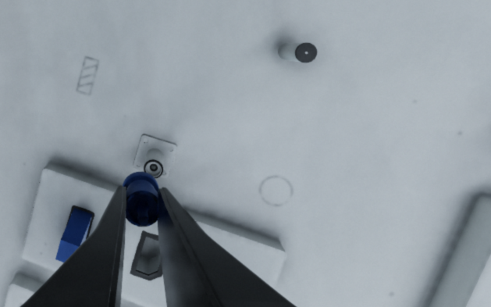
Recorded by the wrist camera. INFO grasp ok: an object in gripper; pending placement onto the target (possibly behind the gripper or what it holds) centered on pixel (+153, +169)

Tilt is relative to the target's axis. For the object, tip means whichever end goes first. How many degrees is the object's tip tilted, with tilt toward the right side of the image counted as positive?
-7°
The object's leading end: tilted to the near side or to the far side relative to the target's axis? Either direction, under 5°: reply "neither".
neither
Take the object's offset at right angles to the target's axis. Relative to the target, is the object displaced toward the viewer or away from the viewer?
Away from the viewer
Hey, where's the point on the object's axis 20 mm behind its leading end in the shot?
(143, 218)
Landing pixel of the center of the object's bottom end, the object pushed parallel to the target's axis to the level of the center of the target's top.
(143, 173)
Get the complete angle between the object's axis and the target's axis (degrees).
7°
